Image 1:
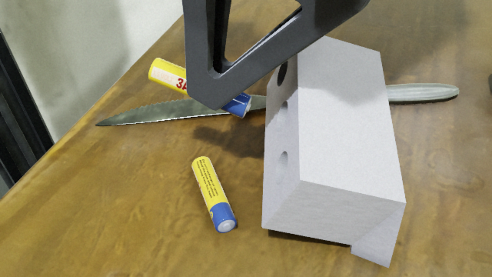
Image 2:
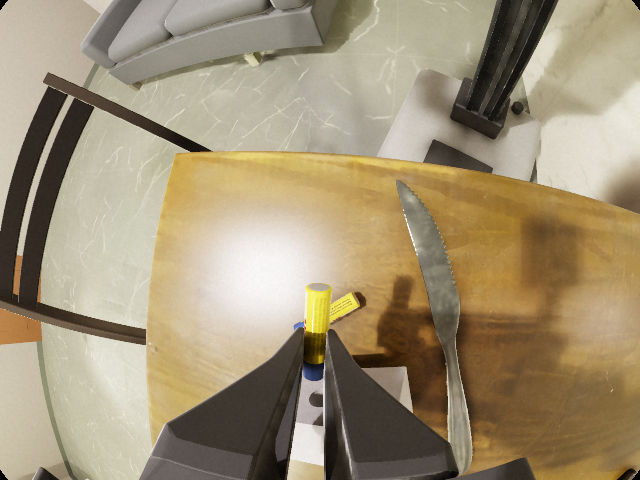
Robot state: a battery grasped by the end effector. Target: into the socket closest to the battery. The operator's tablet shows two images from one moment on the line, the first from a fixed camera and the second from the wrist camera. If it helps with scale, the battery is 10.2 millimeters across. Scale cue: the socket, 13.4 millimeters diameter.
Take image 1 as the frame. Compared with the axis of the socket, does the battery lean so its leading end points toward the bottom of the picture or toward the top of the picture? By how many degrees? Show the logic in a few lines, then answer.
Leading end at (249, 108)
30 mm back along its center line: (183, 81)
If it were straight, that would be at (178, 90)
The difference has a component of 10.6 px toward the top of the picture
At about 2.44 px/mm, that's 10.6 / 2.44 = 4.3 mm
Its back end leans asin(4.3 / 30) = 8° that way, so its leading end points toward the bottom of the picture
=> 8° down
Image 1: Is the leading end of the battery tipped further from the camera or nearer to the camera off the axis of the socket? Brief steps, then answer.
If it were straight, the battery would be seen about 78° from end-on
It's seen about 95° from end-on
Its back end leans 95 - 78 = 17° further from the camera, so its leading end points nearer to the camera
=> nearer
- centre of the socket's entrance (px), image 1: (281, 116)
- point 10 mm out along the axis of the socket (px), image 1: (259, 110)
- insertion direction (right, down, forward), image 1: [0.95, 0.22, 0.21]
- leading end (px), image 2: (313, 376)
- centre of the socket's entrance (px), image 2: (322, 397)
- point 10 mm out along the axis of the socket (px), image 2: (316, 382)
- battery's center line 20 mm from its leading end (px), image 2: (315, 340)
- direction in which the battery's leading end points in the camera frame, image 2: [-0.05, 0.98, 0.21]
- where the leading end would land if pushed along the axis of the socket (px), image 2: (322, 397)
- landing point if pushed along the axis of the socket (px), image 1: (281, 116)
